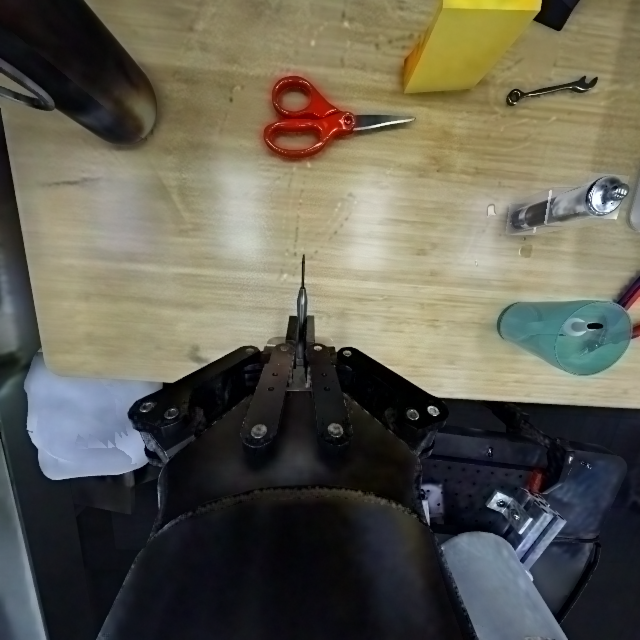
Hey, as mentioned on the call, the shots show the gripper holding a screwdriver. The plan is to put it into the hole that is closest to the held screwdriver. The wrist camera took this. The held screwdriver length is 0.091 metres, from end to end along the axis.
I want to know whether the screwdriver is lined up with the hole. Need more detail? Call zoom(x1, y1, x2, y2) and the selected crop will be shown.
zoom(260, 320, 360, 420)
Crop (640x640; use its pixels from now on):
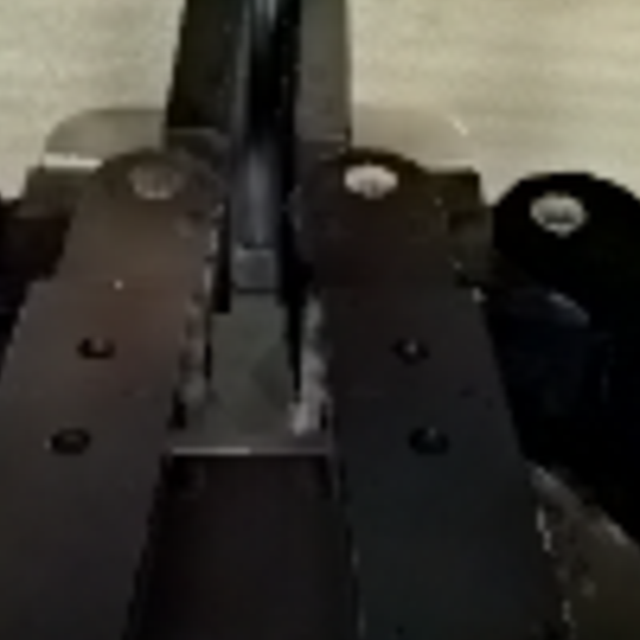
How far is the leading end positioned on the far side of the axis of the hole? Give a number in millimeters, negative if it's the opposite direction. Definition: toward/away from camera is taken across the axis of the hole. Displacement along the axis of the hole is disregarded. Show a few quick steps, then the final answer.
Leading end at (259, 277), hole at (311, 369)
Gap along the axis ≈ 15.0 mm
Pushed straight in, it lands at (272, 359)
Its miss has a component of 16.3 px to the far side
Scale that way ≈ 5.33 px/mm
Offset = 16.3 / 5.33 = 3.1 mm
Answer: 3.1
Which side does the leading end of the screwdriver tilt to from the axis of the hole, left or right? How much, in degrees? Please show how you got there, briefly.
Leading end at (259, 277)
30 mm back along its center line: (264, 87)
If it were straight, that would be at (228, 90)
The difference has a component of 35.8 px right
At about 8.32 px/mm, that's 35.8 / 8.32 = 4.3 mm
Its rear end leans asin(4.3 / 30) = 8° that way, so its leading end points left
Answer: left, 8°
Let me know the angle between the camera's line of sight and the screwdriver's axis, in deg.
49°
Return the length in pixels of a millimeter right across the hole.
7.4
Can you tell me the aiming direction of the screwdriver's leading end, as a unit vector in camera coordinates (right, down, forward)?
[-0.07, 0.86, 0.50]
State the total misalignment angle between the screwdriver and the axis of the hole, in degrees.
8°
